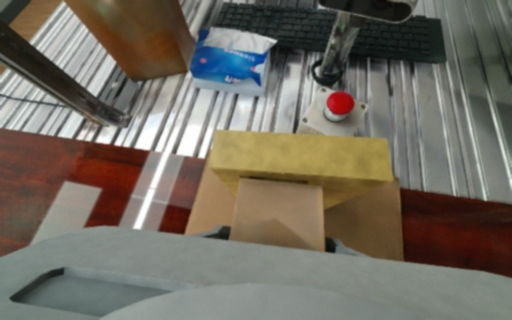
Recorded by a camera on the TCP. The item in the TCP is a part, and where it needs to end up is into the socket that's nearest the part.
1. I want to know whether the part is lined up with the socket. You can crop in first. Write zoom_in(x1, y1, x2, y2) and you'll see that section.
zoom_in(200, 120, 380, 300)
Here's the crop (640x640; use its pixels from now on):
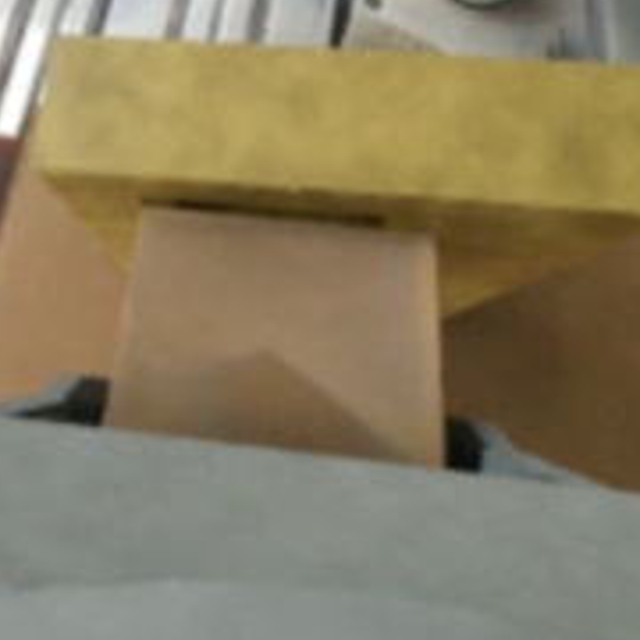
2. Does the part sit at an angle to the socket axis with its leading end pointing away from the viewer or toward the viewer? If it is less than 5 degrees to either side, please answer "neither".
Away
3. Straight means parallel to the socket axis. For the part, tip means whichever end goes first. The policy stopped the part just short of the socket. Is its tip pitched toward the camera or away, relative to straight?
Its tip is pitched away from the camera.
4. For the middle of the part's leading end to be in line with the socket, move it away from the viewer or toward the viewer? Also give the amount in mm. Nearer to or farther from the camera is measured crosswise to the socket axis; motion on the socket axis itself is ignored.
Unclear from this view: probably between 4.0 mm toward and 13.0 mm away. I'd look again from closer, or from another side.
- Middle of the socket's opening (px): (279, 241)
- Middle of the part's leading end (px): (279, 265)
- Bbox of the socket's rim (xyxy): [137, 196, 440, 273]
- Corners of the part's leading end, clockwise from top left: (141, 203), (438, 233), (382, 312), (168, 288)
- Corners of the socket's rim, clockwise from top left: (137, 196), (440, 220), (383, 273), (170, 255)
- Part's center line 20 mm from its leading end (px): (272, 352)
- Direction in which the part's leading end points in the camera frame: [0.13, -0.87, 0.47]
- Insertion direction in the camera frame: [0.10, -0.93, 0.35]
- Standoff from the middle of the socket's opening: 7.2 mm
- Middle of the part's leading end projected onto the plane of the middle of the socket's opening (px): (280, 236)
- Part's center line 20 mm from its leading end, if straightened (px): (274, 353)
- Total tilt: 8 degrees
